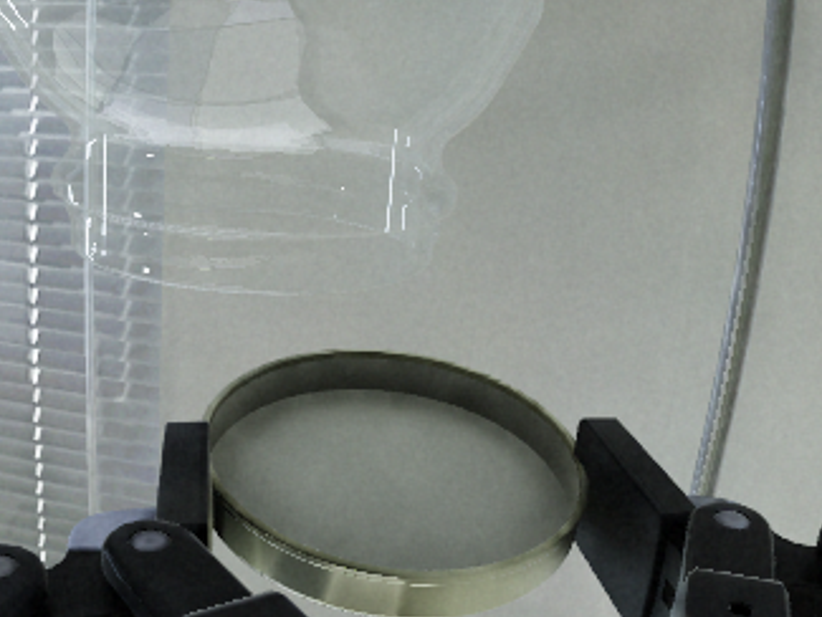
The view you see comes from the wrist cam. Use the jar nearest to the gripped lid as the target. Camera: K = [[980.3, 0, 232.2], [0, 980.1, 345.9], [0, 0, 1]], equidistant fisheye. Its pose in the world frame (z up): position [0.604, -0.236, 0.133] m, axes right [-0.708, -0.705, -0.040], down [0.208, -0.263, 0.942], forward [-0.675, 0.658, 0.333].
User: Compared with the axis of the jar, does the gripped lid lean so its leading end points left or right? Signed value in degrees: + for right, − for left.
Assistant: 2

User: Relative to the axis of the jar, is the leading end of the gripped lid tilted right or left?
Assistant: Right

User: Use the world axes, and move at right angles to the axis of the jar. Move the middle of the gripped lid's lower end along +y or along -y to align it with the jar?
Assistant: +y

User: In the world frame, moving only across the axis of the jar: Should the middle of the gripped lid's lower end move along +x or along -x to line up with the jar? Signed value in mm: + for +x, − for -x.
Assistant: 15.0

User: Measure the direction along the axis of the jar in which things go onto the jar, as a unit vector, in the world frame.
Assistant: [0.00, 0.00, -1.00]

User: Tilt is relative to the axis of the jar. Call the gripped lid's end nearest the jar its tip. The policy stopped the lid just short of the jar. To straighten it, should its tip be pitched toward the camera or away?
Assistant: Its tip should be pitched away from the camera.

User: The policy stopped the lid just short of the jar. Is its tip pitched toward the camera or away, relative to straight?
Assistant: Its tip is pitched toward the camera.

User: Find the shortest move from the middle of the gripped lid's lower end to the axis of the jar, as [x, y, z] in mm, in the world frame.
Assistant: [15.0, 21.5, 0.0]

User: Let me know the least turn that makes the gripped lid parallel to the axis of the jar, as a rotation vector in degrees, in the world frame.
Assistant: [7, 6, 0]
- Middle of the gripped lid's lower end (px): [397, 443]
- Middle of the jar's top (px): [251, 245]
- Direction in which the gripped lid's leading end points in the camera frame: [0.05, -0.88, -0.48]
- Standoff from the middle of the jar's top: 31.5 mm
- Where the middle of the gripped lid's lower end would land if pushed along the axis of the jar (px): [416, 260]
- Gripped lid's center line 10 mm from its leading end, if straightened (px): [390, 495]
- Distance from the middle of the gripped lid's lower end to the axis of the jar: 26.2 mm
